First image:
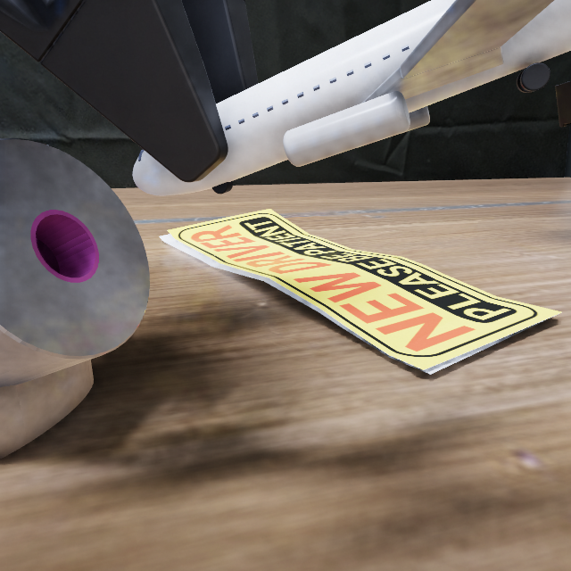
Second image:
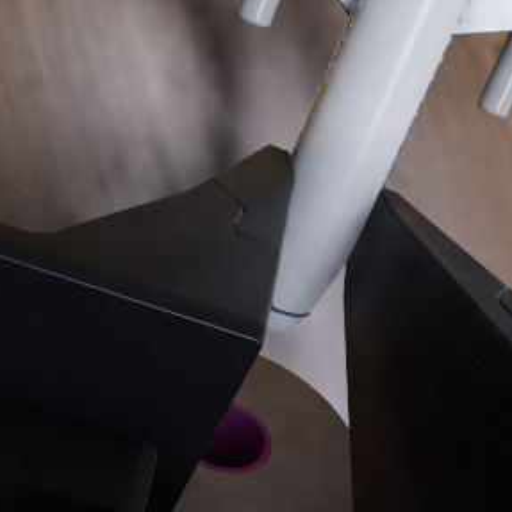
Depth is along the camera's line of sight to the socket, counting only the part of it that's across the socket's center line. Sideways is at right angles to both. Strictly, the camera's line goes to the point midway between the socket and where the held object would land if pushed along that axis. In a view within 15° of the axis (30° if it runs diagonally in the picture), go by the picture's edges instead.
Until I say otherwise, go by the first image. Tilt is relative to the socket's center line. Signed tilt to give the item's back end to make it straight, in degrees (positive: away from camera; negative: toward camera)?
+3°
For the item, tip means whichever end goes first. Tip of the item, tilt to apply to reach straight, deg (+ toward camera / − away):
3°
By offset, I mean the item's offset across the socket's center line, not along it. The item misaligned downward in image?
No
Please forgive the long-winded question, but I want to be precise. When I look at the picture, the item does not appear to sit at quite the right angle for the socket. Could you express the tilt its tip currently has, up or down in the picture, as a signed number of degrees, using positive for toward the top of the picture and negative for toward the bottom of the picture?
+5°
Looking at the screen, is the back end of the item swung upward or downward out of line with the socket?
downward
